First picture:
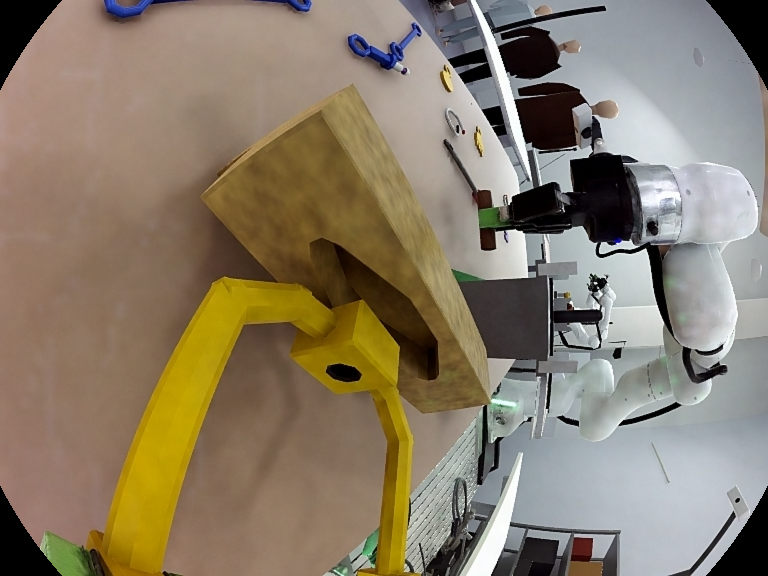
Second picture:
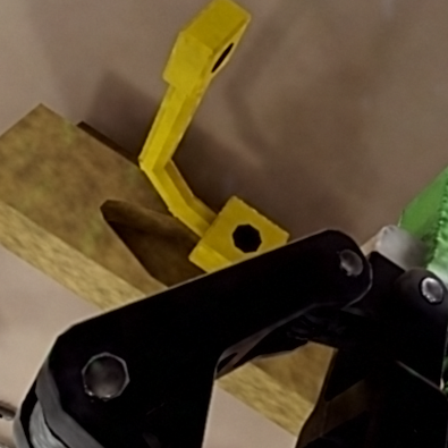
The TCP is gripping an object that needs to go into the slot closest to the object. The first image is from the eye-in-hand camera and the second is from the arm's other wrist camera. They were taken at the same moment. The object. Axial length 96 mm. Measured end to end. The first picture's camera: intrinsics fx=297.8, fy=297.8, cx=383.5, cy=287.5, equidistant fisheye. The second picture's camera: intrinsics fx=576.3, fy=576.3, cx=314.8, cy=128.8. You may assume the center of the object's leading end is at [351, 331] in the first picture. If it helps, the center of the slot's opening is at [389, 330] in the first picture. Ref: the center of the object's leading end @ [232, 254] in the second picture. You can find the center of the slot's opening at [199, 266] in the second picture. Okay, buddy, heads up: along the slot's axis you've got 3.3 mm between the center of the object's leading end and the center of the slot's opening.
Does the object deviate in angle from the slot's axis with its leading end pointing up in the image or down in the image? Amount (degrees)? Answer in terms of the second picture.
up, 3°
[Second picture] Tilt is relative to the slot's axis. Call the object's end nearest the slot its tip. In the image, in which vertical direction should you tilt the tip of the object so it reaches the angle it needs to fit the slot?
Down
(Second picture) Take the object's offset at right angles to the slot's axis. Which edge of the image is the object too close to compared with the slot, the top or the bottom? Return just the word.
top
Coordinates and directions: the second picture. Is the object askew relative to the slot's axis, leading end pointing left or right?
left
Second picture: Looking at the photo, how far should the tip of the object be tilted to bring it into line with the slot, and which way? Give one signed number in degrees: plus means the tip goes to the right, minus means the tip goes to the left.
2°
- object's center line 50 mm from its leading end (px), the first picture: [323, 485]
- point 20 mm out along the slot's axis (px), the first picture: [384, 383]
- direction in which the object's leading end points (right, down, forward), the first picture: [0.09, -0.69, 0.72]
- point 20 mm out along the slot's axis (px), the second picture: [213, 243]
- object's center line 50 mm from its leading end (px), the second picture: [283, 197]
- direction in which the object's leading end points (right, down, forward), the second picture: [-0.43, 0.51, 0.74]
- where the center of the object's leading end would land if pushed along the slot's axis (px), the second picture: [230, 257]
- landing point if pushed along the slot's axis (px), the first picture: [353, 323]
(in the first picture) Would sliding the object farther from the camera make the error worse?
No
